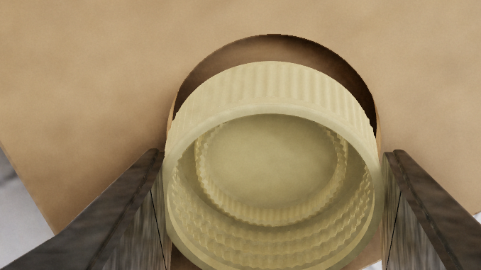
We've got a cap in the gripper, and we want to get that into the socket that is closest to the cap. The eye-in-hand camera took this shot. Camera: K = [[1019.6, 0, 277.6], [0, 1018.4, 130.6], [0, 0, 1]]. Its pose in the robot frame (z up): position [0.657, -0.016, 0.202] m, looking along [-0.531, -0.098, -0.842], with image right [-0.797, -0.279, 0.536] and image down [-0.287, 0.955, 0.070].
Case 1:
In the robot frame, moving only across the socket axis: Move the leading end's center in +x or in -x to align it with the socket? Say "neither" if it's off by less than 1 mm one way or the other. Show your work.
Move right ≈ 0.3 mm, along [-0.79, -0.28, 0.54]
Move down in the image ≈ 0.2 mm, along [-0.41, 0.90, -0.14]
x: 0.3 × -0.79 + 0.2 × -0.41 = -0.3 mm
=> neither
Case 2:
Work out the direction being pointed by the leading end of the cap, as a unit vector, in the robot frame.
[-0.30, -0.59, -0.75]
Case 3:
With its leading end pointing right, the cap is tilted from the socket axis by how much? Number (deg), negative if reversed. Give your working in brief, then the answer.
Leading end at x=271, y=147
10 mm back along its center line: x=270, y=187
If it were straight, that would be at x=270, y=166
The difference has a component of 0.6 px right
At about 7.38 px/mm, that's 0.6 / 7.38 = 0.1 mm
Its tail end leans asin(0.1 / 10) = 1° that way, so its leading end points left
=> -1
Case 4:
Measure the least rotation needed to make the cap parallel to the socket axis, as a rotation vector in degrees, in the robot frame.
[14, 5, -10]
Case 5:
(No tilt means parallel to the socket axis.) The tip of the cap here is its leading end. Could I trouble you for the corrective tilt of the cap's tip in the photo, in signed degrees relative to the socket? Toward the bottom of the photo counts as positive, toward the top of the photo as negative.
+18°
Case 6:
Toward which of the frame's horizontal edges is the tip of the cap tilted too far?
Toward the top edge
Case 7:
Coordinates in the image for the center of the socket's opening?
x=273, y=140
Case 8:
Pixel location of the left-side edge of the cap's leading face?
x=169, y=147
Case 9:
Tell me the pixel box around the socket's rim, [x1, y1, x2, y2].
[166, 34, 381, 242]
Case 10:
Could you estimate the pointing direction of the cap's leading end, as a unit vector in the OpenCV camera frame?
[0.00, -0.53, 0.85]
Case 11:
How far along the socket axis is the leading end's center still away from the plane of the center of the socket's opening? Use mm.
Can't tell exactly from nearly end-on: probably 0 to 10 mm. A look from the side would help.
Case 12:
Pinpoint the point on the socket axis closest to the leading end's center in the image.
x=273, y=148
